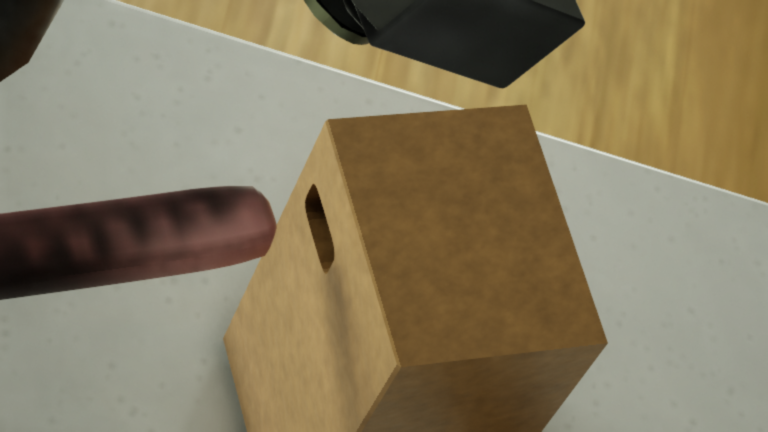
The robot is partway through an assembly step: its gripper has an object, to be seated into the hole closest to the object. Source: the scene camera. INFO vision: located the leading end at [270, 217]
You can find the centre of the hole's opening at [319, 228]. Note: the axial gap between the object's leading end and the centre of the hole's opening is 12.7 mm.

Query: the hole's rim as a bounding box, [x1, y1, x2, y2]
[305, 184, 334, 273]

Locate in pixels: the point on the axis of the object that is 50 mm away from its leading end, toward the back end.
[62, 253]

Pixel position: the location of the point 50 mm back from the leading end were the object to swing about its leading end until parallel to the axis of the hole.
[60, 236]

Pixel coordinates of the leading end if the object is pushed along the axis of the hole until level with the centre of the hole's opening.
[321, 213]

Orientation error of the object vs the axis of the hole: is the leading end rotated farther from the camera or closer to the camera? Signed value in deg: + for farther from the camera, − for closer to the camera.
1

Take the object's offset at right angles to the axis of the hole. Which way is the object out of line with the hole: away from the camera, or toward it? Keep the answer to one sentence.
It is out of line toward the camera.

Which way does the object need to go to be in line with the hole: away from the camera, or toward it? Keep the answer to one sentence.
It needs to go away from the camera.

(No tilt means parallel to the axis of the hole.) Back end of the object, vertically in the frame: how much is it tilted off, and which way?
4°, down

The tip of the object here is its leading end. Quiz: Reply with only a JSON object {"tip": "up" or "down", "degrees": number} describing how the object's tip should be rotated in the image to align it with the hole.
{"tip": "down", "degrees": 4}
